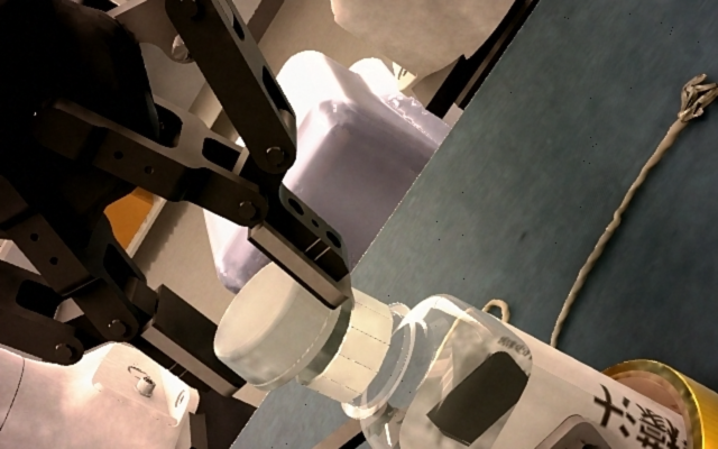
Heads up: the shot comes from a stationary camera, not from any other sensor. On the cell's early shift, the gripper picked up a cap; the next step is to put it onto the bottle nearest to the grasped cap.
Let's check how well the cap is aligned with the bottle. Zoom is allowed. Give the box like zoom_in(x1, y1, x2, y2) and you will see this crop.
zoom_in(210, 250, 400, 440)
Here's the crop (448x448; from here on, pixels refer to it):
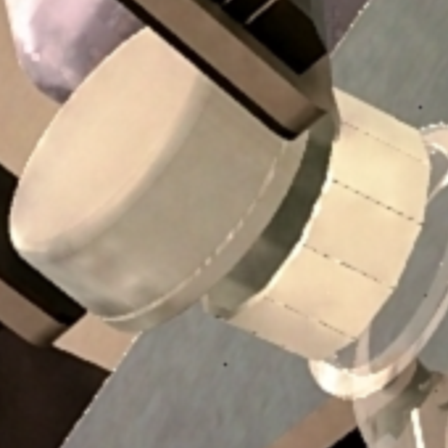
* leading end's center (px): (204, 206)
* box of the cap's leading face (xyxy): [101, 85, 310, 334]
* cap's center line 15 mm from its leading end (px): (123, 141)
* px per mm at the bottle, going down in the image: 7.5
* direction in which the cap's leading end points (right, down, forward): [0.70, 0.61, 0.37]
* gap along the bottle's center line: 6 mm
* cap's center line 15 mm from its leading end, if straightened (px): (110, 161)
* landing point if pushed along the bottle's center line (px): (240, 224)
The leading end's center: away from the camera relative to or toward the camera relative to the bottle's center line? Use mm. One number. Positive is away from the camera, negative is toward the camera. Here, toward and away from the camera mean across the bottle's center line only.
+4
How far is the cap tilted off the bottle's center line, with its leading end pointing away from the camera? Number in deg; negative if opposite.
+2
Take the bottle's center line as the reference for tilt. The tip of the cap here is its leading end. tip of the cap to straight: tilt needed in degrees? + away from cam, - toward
-2°
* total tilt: 12 deg
